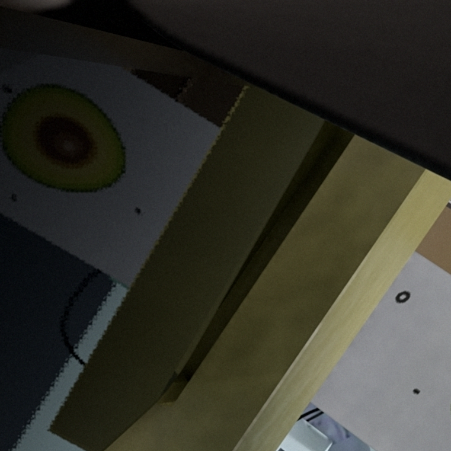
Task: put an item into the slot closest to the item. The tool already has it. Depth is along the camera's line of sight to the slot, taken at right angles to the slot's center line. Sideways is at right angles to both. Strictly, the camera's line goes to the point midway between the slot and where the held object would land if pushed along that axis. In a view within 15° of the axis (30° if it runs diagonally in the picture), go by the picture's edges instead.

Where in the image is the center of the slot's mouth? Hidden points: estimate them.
(246, 243)
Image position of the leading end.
(238, 242)
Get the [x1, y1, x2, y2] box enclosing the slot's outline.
[124, 70, 377, 412]
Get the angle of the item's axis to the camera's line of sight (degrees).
20
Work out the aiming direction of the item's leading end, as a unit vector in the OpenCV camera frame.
[0.22, -0.25, 0.94]
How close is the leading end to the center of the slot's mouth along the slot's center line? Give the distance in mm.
9 mm
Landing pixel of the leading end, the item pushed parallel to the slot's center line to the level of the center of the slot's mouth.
(253, 248)
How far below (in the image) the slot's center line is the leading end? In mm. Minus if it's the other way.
0
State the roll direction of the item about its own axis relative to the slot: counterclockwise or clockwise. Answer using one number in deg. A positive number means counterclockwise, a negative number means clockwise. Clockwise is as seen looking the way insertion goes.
0
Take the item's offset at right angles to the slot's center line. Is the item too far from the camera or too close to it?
Too close to the camera, by 2 mm.
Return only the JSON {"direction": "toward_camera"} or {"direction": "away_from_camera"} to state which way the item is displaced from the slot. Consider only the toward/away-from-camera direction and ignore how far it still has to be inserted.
{"direction": "toward_camera"}
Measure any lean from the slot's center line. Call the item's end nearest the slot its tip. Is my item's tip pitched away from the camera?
Yes.
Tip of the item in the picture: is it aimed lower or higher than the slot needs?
higher
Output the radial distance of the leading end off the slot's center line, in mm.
2
